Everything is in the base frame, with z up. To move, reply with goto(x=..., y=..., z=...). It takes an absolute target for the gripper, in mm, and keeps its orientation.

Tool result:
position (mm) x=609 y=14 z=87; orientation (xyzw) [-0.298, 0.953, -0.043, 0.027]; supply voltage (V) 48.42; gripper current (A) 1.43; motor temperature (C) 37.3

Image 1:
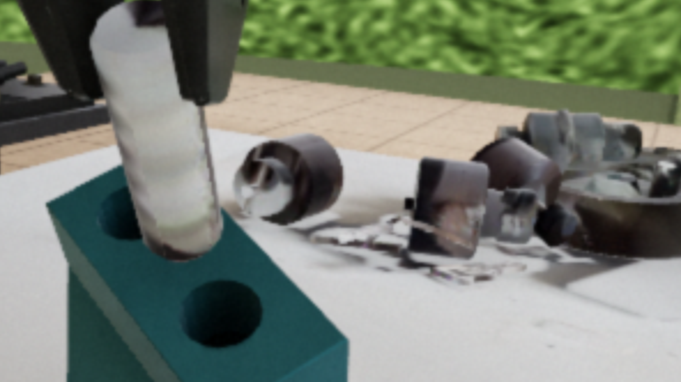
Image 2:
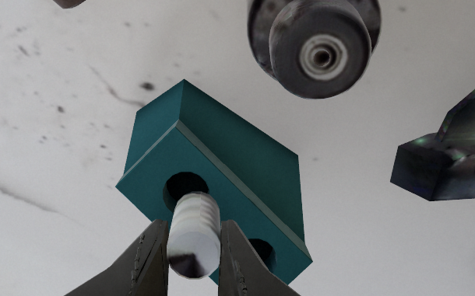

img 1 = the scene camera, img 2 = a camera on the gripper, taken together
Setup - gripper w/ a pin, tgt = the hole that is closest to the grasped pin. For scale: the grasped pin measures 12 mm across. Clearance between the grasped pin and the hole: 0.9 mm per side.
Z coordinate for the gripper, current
87

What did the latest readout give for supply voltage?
48.42 V
